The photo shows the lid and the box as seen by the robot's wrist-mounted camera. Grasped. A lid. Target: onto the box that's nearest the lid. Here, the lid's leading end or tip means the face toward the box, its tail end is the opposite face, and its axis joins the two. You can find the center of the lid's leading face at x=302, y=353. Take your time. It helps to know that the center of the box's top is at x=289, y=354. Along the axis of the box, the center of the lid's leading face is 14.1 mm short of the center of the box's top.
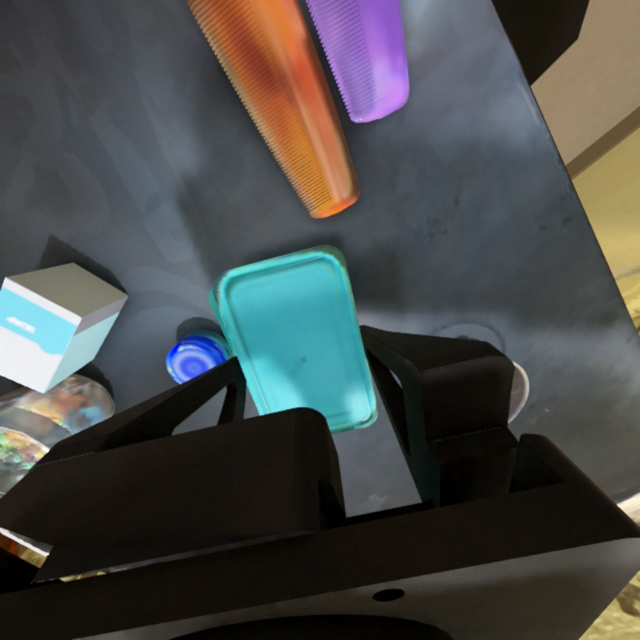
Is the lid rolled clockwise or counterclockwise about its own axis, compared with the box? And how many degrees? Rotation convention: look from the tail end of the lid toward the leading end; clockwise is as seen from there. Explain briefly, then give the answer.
Across its leading end, its midline runs from x=245, y=367 to x=362, y=339
Matched to the box, that would run from x=244, y=366 to x=362, y=340
So it's rolled about 1° counterclockwise
So: 1 degree counterclockwise
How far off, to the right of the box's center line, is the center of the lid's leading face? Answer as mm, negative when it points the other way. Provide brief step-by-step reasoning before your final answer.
Leading end at x=302, y=353, box at x=289, y=354
Gap along the axis ≈ 14.1 mm
Pushed straight on, it lands at x=303, y=341
Its miss has a component of 12.6 px right
Scale that way ≈ 1.6 px/mm
Offset = 12.6 / 1.6 = 7.9 mm
So: 7.9
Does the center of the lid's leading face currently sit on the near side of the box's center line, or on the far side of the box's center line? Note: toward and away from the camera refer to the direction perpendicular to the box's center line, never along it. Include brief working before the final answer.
Leading end at x=302, y=353, box at x=289, y=354
Gap along the axis ≈ 14.1 mm
Pushed straight on, it lands at x=303, y=341
Its miss has a component of 14.0 px to the near side
Scale that way ≈ 1.38 px/mm
Offset = 14.0 / 1.38 = 10.1 mm
So: Near side
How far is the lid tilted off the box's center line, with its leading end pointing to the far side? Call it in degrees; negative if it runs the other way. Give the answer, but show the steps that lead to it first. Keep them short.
If it were straight, the lid would be seen about 32° from end-on
It's seen about 25° from end-on
Its tail end leans 32 - 25 = 7° to the near side, so its leading end points to the far side
So: 7
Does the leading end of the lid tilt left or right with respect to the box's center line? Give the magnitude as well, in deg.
3 degrees right
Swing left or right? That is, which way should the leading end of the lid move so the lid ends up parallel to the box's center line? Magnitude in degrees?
3 degrees left
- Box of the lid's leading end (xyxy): [209, 240, 379, 441]
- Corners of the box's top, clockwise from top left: x=201, y=286, x=323, y=257, x=356, y=406, x=264, y=425
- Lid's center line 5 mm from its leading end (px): x=302, y=357
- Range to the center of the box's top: 15.6 cm
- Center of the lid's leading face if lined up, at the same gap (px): x=287, y=367
